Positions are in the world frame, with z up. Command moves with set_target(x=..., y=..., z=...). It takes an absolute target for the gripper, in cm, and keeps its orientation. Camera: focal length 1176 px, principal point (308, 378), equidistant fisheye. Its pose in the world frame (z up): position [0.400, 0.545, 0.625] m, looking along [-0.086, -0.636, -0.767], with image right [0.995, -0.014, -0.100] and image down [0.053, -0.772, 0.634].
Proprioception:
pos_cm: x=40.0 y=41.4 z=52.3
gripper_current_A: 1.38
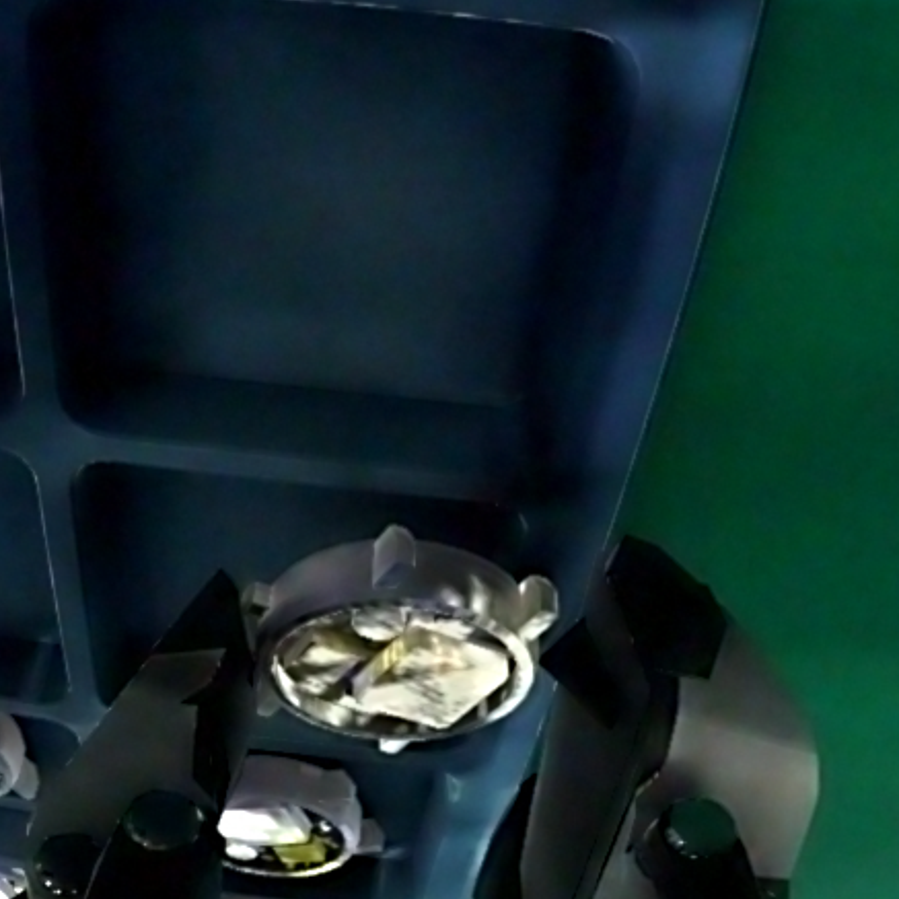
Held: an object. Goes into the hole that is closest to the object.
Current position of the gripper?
x=40.0 y=41.4 z=52.3
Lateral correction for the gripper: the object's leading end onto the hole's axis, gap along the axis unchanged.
set_target(x=38.4, y=39.7, z=52.3)
